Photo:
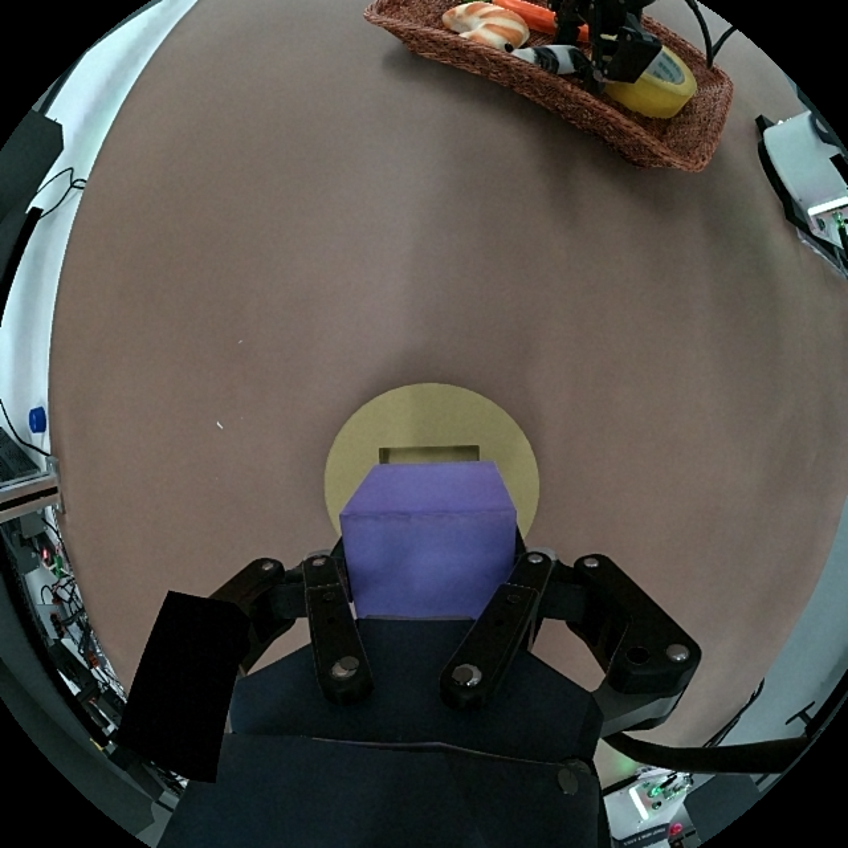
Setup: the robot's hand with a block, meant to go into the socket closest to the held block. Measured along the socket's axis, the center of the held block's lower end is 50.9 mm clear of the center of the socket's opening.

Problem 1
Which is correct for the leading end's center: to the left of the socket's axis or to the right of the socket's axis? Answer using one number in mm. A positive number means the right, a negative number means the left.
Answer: 5.0
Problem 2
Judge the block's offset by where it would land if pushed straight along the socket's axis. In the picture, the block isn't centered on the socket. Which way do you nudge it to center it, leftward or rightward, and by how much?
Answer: Leftward, 5.0 mm
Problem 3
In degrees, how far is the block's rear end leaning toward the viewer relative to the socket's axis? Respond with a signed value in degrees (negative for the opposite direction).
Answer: -3
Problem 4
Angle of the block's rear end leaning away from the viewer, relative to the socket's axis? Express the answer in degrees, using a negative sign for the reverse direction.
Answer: 3
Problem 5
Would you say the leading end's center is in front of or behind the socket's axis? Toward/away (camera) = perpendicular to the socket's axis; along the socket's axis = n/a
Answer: in front
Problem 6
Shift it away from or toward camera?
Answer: Away
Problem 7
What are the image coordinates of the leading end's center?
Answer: (436, 518)
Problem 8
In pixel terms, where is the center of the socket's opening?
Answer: (430, 495)
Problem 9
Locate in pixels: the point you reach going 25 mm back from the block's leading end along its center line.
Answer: (434, 541)
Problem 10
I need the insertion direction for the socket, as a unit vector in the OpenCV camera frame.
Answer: [0.06, -0.12, 0.99]
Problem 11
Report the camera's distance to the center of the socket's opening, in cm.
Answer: 23.2 cm
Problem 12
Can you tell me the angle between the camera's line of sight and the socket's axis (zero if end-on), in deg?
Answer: 19
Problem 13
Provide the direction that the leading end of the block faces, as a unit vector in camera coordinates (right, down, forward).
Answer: [0.07, -0.17, 0.98]
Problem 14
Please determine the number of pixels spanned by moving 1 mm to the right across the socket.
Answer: 1.5
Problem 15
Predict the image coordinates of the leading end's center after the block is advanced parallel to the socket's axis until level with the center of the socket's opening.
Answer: (438, 489)
